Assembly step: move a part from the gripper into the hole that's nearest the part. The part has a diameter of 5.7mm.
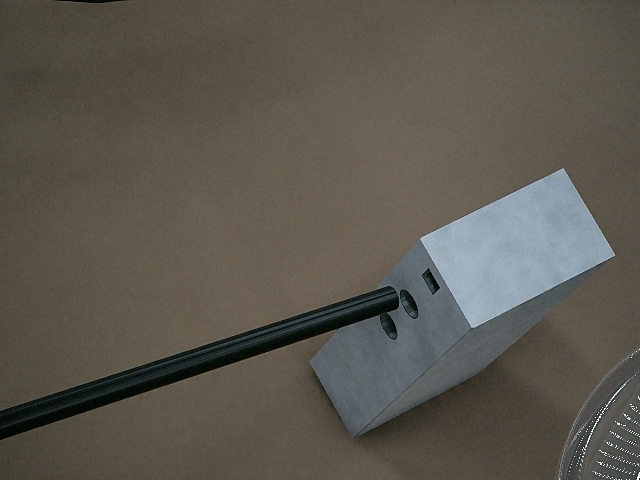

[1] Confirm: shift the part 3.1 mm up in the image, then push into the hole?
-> No. That move goes the wrong way. Swing the part's back end 7° down in the image and 11° farther from the camera, pivoting on its leading end. Move the part 3.1 mm down in the image. Then slide it straight in.

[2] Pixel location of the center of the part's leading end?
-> (391, 298)

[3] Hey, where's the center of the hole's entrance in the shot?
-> (409, 304)

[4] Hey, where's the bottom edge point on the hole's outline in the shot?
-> (415, 317)

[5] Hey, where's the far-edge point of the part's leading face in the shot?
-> (384, 300)

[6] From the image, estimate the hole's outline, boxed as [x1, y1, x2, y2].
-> [400, 290, 417, 317]

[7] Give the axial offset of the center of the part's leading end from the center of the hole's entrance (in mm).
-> 3.5 mm

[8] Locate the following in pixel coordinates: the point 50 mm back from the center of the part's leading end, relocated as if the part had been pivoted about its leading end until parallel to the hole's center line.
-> (207, 389)

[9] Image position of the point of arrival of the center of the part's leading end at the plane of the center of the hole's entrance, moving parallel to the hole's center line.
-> (403, 291)

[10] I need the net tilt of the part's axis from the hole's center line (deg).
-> 13°
